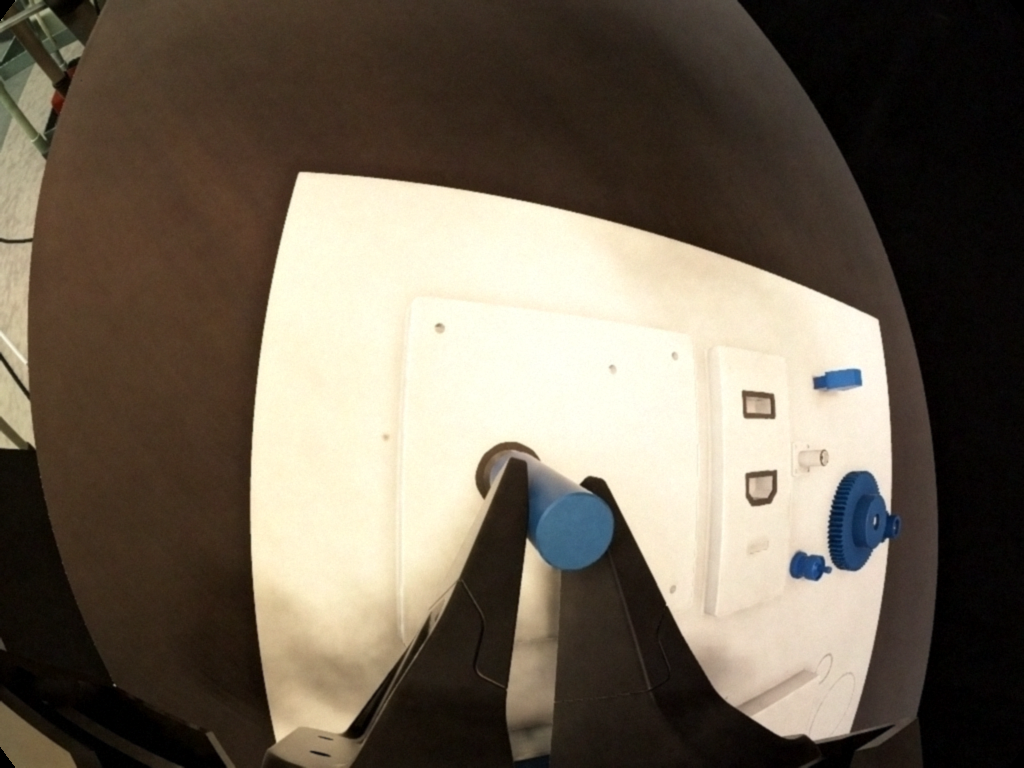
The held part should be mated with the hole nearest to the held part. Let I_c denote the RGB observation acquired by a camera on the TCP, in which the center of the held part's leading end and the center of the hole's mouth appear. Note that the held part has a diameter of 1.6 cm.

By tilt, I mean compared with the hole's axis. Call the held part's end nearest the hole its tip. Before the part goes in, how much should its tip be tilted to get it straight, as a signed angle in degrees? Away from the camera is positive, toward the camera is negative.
-3.4°

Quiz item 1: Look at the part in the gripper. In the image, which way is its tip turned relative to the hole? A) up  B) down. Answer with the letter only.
A
